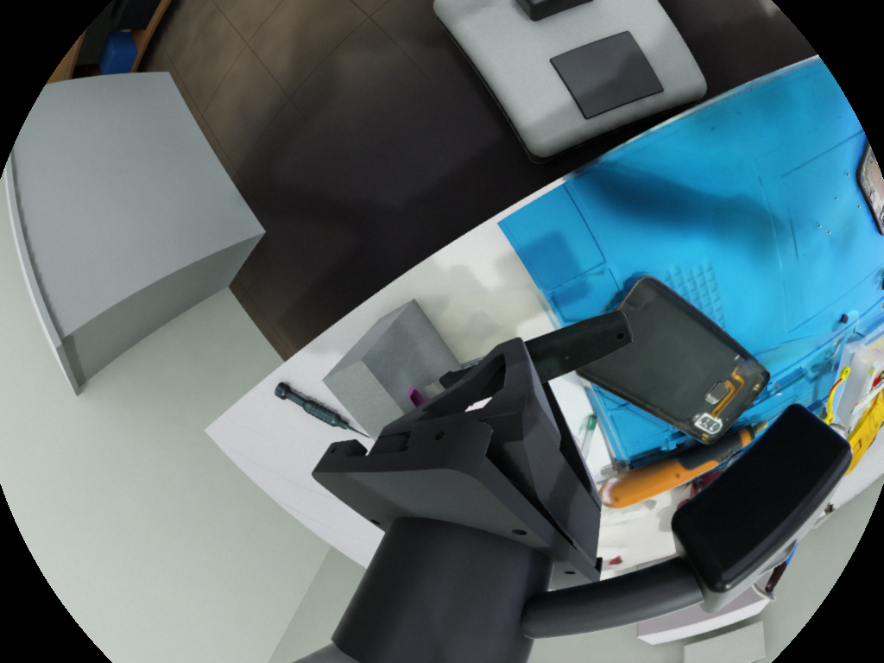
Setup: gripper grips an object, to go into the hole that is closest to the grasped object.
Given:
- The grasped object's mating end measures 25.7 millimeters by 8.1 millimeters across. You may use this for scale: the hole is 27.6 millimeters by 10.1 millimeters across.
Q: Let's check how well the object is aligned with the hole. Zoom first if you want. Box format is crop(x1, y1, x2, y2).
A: crop(360, 280, 600, 520)
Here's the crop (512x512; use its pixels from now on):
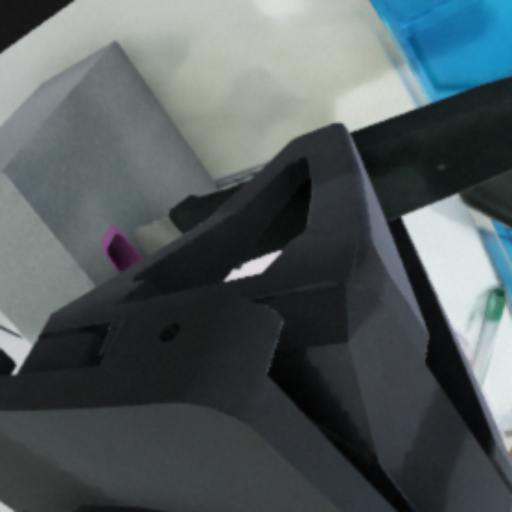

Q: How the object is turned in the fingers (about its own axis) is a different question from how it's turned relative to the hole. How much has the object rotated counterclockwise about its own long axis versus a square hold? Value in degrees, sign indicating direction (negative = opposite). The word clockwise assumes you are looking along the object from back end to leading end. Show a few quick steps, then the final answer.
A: Across its leading end, its midline runs from (129,235) to (168,274)
Square in the fingers, that would run from (130,233) to (167,277)
So it's rolled about 6° counterclockwise
Answer: +6

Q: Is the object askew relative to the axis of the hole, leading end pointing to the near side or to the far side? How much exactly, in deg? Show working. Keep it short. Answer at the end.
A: If it were straight, the object would be seen about 55° from end-on
It's seen about 54° from end-on
Its back end leans 55 - 54 = 1° to the near side, so its leading end points to the far side
Answer: 1° to the far side

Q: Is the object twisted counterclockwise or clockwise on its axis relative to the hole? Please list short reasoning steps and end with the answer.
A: Across its leading end, its midline runs from (129,235) to (168,274)
Matched to the hole, that would run from (130,231) to (167,278)
So it's rolled about 10° counterclockwise
Answer: counterclockwise

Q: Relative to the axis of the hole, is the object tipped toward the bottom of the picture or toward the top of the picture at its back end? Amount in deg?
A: 1° down

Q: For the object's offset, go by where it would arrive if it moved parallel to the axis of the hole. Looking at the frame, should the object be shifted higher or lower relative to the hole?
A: Lower

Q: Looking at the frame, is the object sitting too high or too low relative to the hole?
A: Too high

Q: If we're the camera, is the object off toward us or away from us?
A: away from us

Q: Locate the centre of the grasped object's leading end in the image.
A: (149,255)

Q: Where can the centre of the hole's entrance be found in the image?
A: (139,276)

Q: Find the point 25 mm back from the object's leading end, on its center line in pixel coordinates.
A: (221,231)

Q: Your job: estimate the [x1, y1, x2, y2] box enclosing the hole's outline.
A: [105, 229, 171, 322]

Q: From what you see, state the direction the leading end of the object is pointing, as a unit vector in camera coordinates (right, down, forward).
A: [-0.79, 0.37, 0.49]

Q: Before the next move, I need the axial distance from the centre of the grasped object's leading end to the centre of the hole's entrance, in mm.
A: 2.4

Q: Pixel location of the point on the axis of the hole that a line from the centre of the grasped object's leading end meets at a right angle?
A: (146,274)

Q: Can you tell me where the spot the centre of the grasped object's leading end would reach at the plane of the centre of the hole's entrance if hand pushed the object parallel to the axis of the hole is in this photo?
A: (142,257)
